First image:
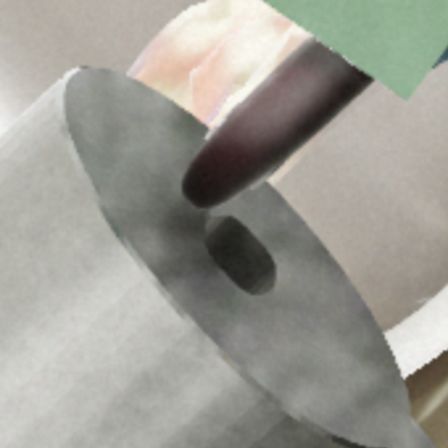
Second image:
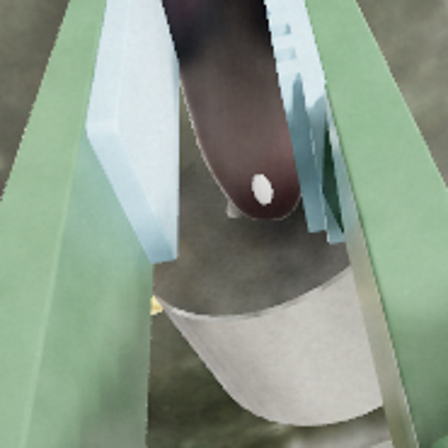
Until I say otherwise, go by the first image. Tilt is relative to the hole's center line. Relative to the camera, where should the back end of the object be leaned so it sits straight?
Away from the camera
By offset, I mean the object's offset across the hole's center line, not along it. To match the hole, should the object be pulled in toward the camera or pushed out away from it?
Pushed out
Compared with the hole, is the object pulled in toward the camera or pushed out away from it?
Pulled in
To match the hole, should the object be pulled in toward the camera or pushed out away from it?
Pushed out
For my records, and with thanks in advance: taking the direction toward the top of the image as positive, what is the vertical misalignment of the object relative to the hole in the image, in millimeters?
+9.0 mm
